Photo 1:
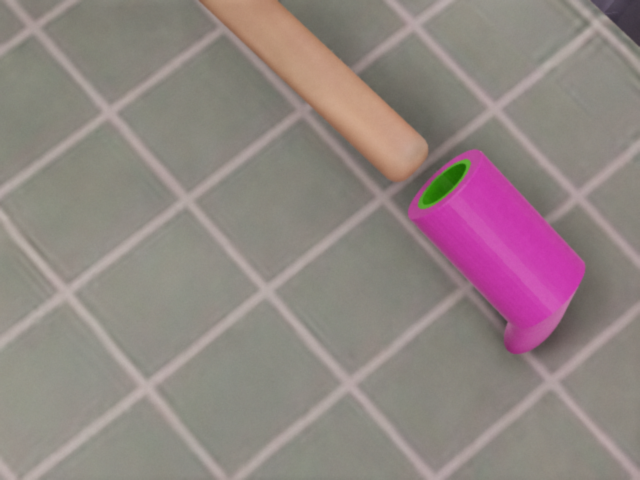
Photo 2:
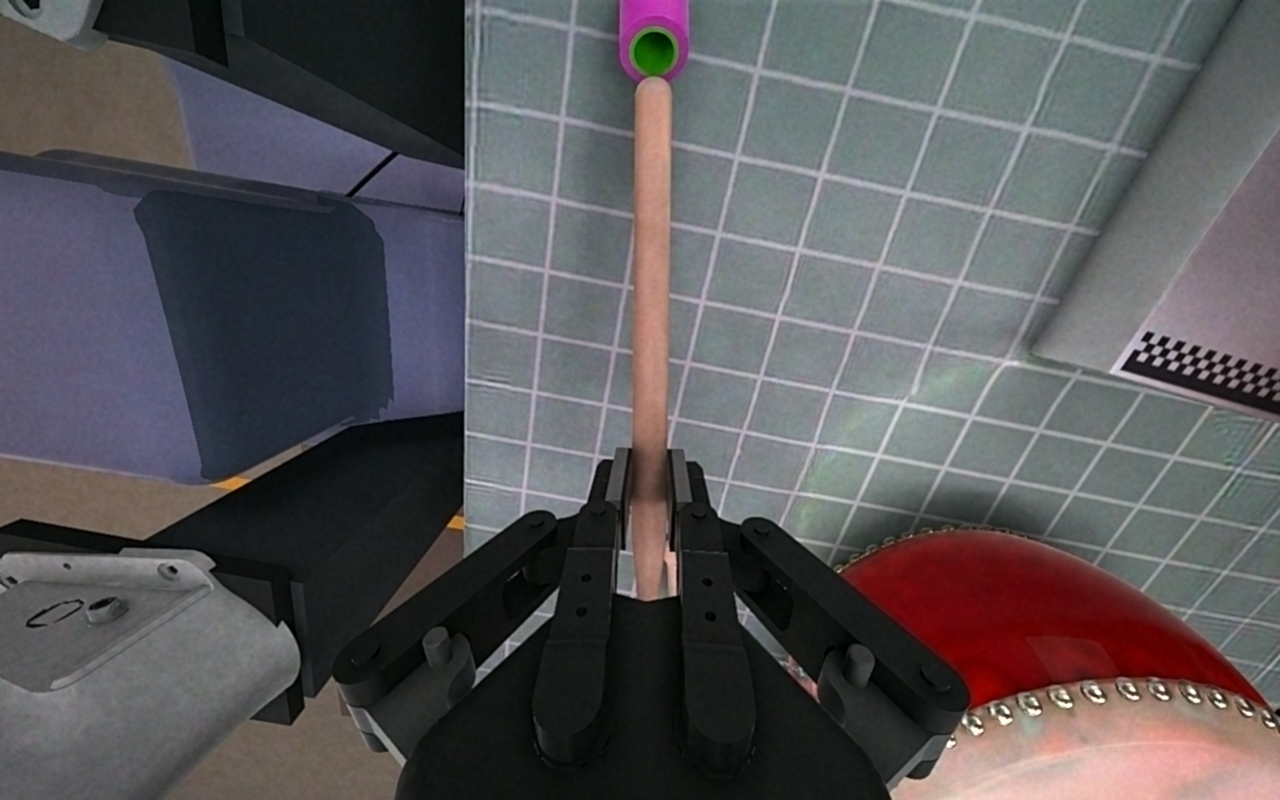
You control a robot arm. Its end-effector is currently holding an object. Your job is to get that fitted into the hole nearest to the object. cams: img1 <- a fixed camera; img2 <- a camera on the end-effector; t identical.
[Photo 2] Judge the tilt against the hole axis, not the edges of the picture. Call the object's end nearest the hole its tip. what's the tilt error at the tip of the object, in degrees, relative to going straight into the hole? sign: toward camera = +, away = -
+10°
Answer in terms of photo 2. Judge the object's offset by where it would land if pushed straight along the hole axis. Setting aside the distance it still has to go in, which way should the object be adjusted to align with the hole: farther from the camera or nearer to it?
Nearer
